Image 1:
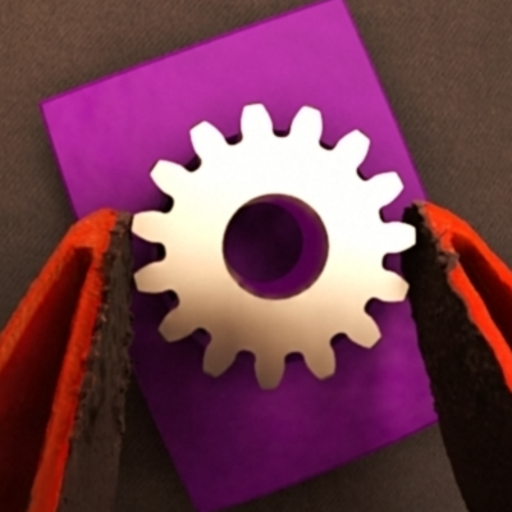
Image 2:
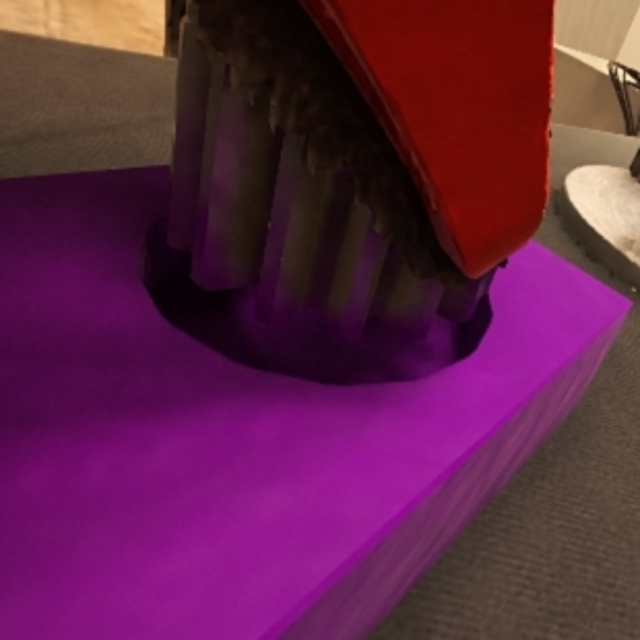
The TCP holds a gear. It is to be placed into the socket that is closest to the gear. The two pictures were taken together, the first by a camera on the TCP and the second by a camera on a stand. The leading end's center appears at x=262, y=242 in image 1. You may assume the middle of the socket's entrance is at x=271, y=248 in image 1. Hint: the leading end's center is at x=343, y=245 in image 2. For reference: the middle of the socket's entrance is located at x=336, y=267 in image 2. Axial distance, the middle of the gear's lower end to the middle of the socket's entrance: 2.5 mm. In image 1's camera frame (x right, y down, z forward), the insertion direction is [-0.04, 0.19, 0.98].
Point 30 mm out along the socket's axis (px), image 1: x=289, y=255
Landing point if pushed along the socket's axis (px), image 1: x=261, y=241
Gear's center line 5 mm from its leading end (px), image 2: x=351, y=214
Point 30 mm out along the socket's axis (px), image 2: x=388, y=51

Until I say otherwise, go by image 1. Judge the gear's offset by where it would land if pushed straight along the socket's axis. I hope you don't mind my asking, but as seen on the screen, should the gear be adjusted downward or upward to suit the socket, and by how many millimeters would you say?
Downward, 1 mm
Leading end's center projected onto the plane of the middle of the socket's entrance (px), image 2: x=340, y=259
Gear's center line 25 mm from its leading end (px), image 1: x=275, y=246

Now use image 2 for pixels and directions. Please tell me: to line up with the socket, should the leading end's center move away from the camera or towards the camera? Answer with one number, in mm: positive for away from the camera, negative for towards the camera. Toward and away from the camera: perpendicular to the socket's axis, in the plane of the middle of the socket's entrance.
-2
